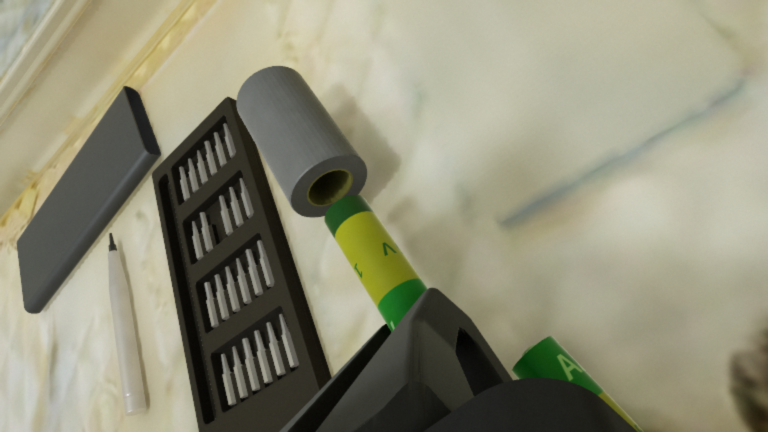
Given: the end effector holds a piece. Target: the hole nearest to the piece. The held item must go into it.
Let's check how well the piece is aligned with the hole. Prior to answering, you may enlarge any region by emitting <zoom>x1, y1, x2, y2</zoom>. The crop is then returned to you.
<zoom>260, 130, 470, 340</zoom>
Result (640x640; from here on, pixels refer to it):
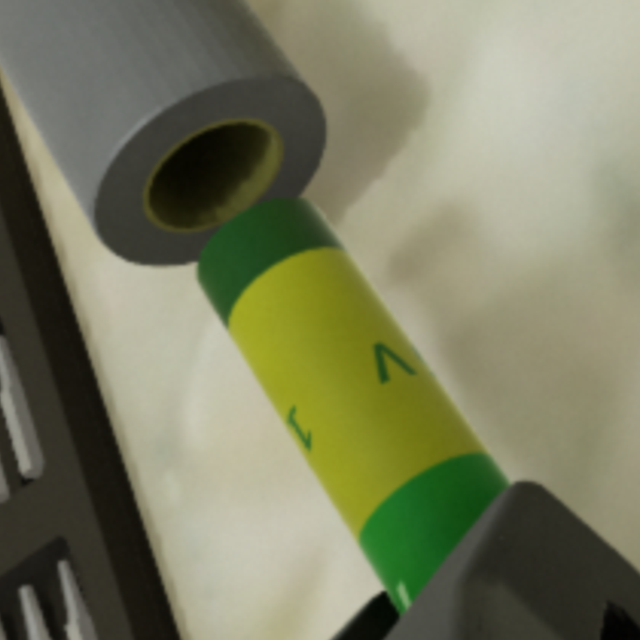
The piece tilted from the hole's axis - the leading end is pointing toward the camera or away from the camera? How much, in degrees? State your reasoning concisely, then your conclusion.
If it were straight, the piece would be seen about 57° from end-on
It's seen about 56° from end-on
Its back end leans 57 - 56 = 1° toward the camera, so its leading end points away from the camera
So: away, 1 degree
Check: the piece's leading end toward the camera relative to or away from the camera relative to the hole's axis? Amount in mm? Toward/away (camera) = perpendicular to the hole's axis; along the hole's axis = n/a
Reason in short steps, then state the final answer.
Leading end at [259, 246], hole at [214, 177]
Gap along the axis ≈ 12.5 mm
Pushed straight in, it lands at [203, 160]
Its miss has a component of 19.5 px toward the camera
Scale that way ≈ 5.89 px/mm
Offset = 19.5 / 5.89 = 3.3 mm
So: toward, 3.3 mm
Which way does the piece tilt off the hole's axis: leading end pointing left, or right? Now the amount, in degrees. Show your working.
Leading end at [259, 246]
30 mm back along its center line: [415, 485]
If it were straight, that would be at [414, 487]
The difference has a component of 2.1 px right
At about 11.49 px/mm, that's 2.1 / 11.49 = 0.2 mm
Its back end leans asin(0.2 / 30) = 0° that way
So: 0 degrees
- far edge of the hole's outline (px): [236, 211]
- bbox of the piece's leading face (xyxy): [194, 193, 322, 296]
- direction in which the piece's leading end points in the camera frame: [-0.50, -0.70, 0.52]
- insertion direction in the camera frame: [-0.49, -0.71, 0.50]
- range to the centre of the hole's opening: 15.0 cm
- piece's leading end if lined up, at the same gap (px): [269, 262]
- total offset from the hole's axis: 3.3 mm
